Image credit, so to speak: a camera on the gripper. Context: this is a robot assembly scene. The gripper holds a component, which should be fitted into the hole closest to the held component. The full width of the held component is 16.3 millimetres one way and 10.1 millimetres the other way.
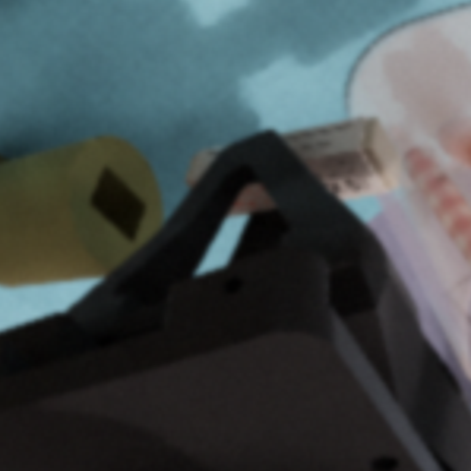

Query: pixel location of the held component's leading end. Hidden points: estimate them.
[204, 186]
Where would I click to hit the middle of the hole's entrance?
[119, 204]
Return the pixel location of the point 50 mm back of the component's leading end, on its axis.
[384, 153]
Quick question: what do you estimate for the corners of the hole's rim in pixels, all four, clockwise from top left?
[105, 163], [146, 205], [133, 243], [89, 202]
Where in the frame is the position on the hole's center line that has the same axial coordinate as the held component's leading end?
[197, 188]
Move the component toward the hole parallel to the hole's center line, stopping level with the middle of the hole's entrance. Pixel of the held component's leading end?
[126, 201]
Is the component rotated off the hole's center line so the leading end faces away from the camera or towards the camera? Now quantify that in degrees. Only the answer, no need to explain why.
Towards, 1 degree
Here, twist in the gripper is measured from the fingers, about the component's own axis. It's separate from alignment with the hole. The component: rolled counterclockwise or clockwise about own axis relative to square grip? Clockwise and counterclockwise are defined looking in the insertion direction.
Counterclockwise
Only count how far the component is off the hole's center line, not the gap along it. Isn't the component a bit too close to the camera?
No
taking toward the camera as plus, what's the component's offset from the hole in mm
-3 mm
